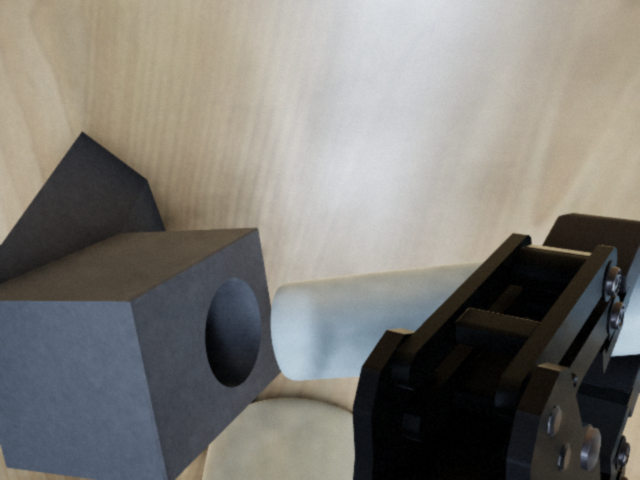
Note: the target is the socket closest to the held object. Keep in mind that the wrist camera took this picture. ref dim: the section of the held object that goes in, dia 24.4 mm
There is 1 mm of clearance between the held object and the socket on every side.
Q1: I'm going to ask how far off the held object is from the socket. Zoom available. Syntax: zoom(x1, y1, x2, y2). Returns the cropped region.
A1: zoom(170, 200, 450, 480)
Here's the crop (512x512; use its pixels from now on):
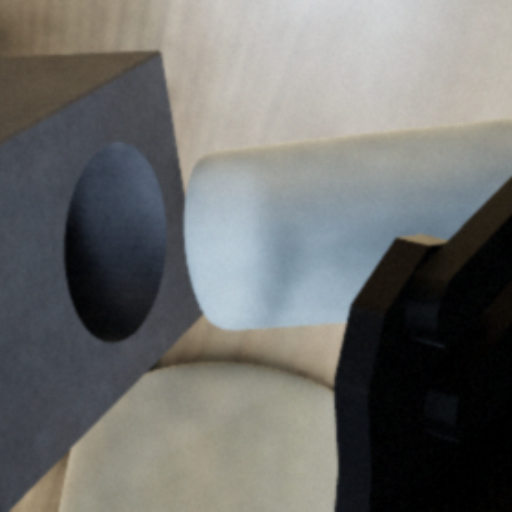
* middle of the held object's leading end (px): (212, 240)
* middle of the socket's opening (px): (118, 241)
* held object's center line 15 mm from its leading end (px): (317, 230)
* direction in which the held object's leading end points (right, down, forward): [-0.95, 0.12, 0.28]
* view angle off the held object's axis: 70 deg
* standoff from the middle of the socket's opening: 10 mm
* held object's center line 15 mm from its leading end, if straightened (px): (313, 243)
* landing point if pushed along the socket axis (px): (150, 239)

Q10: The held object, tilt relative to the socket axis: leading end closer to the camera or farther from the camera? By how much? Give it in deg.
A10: 7 deg closer

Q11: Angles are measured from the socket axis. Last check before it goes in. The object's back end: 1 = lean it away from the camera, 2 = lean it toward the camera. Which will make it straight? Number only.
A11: 2

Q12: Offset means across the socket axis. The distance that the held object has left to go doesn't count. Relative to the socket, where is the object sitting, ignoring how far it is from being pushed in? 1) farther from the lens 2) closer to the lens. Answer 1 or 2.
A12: 1

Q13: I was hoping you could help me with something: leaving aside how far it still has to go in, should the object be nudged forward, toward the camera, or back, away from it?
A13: forward

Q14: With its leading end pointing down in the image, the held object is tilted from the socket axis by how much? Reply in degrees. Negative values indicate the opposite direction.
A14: 6

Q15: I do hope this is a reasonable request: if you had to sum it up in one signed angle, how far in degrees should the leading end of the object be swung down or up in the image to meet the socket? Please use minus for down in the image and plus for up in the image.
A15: +6°
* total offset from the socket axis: 8 mm
